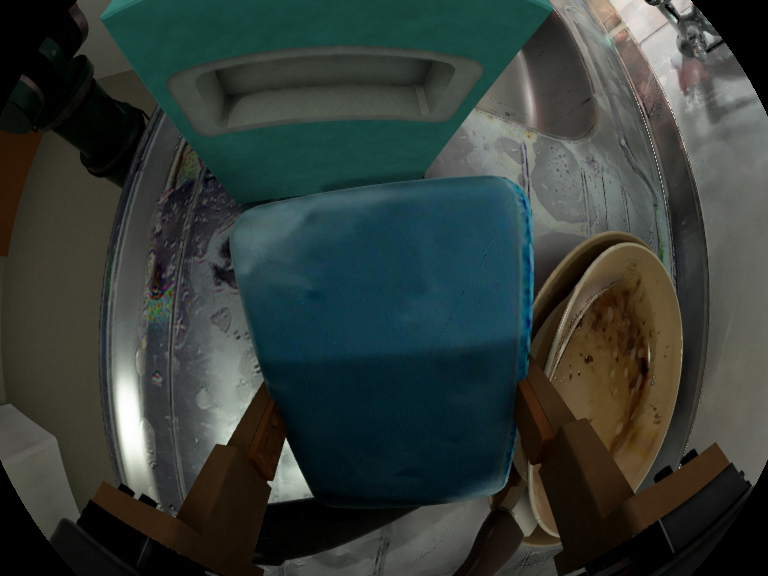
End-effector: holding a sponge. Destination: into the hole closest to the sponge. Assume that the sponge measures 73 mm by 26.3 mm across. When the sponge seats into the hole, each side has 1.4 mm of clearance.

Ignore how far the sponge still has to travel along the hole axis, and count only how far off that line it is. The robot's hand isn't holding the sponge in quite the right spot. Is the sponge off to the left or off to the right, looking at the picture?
It's off to the right.

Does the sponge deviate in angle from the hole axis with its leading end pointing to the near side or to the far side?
Near side

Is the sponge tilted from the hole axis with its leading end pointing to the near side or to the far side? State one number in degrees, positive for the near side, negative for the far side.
17

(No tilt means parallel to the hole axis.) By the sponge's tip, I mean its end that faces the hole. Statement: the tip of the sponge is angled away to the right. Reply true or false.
false

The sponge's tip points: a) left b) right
a

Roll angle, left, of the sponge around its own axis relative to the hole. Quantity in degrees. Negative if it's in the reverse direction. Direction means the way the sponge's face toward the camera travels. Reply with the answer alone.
15

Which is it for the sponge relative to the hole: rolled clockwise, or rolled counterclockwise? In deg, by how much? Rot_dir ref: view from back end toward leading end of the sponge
Counterclockwise, 15°

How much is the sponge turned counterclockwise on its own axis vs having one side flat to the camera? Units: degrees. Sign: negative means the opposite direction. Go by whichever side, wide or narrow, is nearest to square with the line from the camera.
4

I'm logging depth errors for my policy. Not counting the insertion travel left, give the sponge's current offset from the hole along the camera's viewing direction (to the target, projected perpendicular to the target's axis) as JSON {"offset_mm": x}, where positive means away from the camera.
{"offset_mm": -1}
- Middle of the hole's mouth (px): (326, 88)
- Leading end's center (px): (373, 188)
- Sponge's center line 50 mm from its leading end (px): (395, 367)
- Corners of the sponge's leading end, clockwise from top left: (234, 210), (515, 173), (483, 182), (273, 208)
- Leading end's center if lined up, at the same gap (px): (332, 194)
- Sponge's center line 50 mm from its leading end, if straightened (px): (397, 390)
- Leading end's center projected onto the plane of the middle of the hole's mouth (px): (360, 82)
